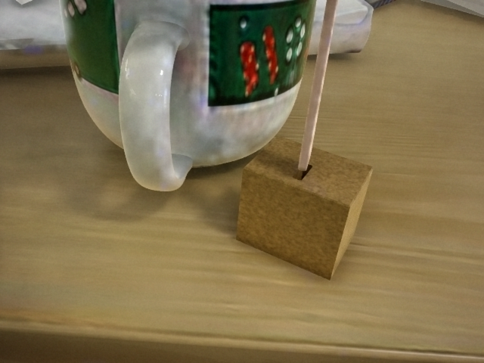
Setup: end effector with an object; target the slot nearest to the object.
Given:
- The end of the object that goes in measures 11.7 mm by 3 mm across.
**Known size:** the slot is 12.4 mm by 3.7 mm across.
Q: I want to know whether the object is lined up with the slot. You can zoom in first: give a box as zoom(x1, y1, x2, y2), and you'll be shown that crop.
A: zoom(250, 50, 390, 190)
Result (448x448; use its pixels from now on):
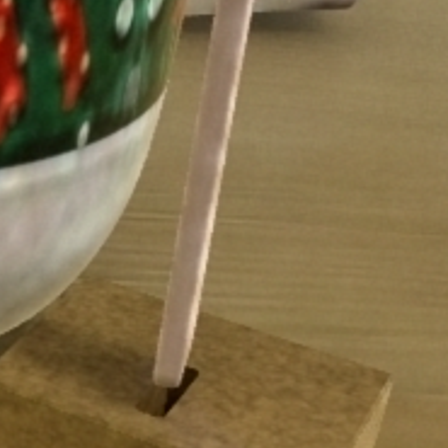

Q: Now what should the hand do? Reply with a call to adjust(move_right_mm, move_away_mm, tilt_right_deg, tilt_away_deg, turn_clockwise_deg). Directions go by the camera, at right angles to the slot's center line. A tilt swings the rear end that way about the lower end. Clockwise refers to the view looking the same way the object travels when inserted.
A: adjust(0.1, 0.0, 1, 1, 13)
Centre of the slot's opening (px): (168, 389)
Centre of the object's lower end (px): (170, 370)
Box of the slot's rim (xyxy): [136, 364, 199, 416]
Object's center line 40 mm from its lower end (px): (229, 36)
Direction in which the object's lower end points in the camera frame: [-0.07, 0.81, 0.58]
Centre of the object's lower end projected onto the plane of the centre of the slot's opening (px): (167, 389)
